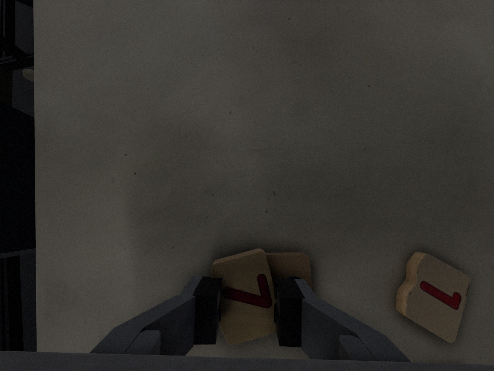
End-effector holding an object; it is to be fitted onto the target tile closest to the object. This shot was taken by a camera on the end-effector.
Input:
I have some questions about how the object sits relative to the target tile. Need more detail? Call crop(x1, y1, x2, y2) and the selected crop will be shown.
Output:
crop(100, 111, 360, 371)
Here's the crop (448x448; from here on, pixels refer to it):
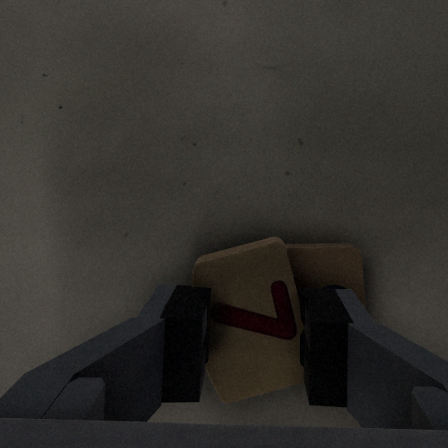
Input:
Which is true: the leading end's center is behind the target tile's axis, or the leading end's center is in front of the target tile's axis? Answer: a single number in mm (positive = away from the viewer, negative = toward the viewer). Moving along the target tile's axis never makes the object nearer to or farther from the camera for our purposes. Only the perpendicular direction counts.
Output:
-8.4
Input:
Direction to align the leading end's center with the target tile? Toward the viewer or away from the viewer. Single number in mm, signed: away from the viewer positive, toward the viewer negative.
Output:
+8.4
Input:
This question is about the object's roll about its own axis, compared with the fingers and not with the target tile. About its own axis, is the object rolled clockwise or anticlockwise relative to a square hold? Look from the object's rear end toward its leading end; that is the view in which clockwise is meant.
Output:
Anticlockwise
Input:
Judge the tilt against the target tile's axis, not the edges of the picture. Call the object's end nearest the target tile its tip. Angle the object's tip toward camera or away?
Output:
away
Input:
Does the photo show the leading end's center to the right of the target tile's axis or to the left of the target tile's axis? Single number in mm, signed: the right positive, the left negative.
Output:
-19.5
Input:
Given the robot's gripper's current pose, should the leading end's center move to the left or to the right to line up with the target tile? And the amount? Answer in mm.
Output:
19.5 mm right
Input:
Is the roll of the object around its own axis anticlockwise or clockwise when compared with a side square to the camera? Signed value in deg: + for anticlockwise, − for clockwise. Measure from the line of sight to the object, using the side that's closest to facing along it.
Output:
+15
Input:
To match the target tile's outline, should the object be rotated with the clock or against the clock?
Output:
with
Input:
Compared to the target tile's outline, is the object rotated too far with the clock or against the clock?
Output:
against
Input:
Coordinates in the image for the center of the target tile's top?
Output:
(320, 310)
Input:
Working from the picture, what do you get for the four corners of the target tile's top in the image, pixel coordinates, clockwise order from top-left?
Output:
(272, 247), (361, 246), (372, 378), (274, 380)
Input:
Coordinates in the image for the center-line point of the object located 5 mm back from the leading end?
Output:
(250, 319)
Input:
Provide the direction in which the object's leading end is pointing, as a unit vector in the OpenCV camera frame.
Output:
[0.00, 0.12, 0.99]
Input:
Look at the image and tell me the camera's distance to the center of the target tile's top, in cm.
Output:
10.2 cm
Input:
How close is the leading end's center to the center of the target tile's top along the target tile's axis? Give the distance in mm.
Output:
4.2 mm
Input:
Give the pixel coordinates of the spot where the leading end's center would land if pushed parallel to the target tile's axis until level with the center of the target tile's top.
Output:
(250, 303)
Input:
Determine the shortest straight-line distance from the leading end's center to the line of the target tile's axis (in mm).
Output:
21.2
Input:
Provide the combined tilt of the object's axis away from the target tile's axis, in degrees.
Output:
5
